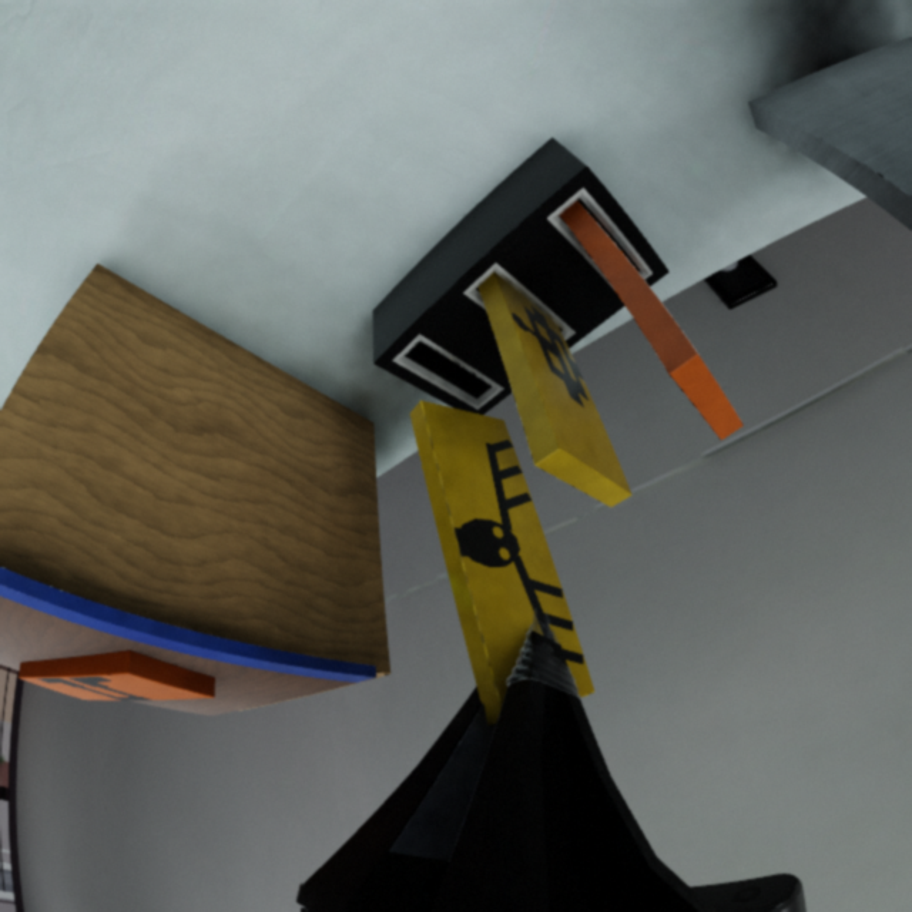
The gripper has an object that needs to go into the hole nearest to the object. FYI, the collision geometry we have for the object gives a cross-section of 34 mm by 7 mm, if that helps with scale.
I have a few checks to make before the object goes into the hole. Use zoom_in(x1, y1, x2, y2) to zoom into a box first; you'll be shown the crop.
zoom_in(260, 300, 640, 680)
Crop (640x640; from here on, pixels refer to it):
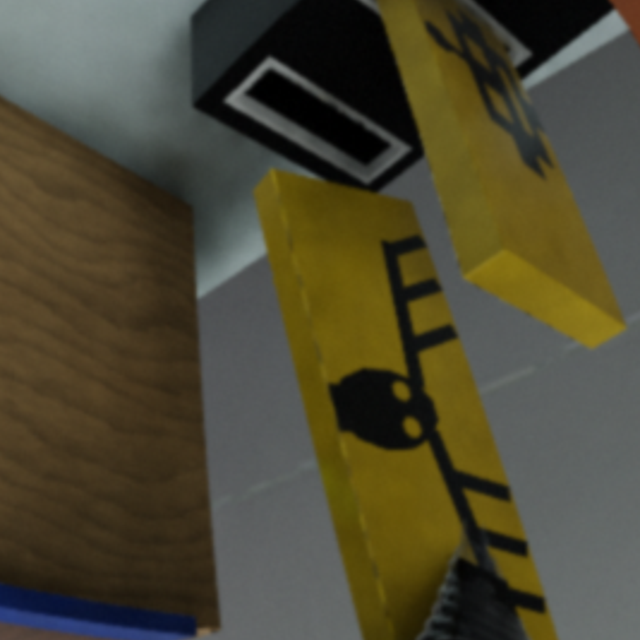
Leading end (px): [336, 195]
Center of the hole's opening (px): [322, 125]
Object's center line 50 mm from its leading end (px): [409, 440]
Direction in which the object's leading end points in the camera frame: [-0.24, -0.83, 0.50]
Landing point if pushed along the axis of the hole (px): [322, 125]
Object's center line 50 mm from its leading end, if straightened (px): [381, 433]

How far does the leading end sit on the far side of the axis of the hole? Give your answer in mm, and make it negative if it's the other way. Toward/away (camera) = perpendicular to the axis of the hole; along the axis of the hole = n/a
0

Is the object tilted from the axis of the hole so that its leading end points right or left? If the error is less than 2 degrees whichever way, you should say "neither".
Left

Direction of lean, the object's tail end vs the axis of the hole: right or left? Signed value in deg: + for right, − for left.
+5

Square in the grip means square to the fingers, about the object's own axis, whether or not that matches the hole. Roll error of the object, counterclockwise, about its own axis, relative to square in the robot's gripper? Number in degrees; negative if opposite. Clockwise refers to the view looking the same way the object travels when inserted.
+6

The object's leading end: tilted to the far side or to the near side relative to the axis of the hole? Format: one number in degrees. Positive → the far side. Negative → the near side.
-7

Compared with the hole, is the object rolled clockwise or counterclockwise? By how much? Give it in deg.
Counterclockwise, 10 degrees

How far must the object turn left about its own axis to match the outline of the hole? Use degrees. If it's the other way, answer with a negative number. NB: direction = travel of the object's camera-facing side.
-10
